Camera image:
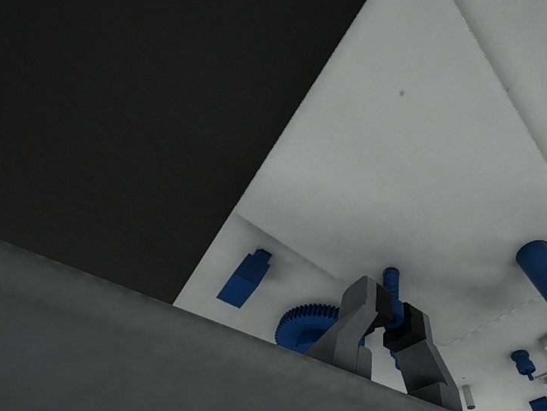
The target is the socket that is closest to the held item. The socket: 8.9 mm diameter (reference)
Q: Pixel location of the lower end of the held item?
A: (391, 275)
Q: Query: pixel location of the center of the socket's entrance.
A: (390, 273)
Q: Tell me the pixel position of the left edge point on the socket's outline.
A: (382, 274)
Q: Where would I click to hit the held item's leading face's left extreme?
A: (383, 275)
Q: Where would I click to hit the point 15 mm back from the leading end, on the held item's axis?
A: (390, 297)
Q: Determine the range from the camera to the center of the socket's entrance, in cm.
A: 12.8 cm
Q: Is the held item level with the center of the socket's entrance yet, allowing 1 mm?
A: yes
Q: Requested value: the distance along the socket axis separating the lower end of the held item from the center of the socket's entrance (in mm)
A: 0.9 mm
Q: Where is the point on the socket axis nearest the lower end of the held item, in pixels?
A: (391, 275)
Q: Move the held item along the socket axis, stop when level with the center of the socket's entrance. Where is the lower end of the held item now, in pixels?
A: (391, 273)
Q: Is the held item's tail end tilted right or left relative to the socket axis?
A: left
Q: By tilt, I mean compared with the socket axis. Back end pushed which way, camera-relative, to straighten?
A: Toward the camera.
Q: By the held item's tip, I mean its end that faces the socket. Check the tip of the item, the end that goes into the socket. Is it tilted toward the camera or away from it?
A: Toward the camera
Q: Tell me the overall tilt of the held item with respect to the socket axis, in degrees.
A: 6°
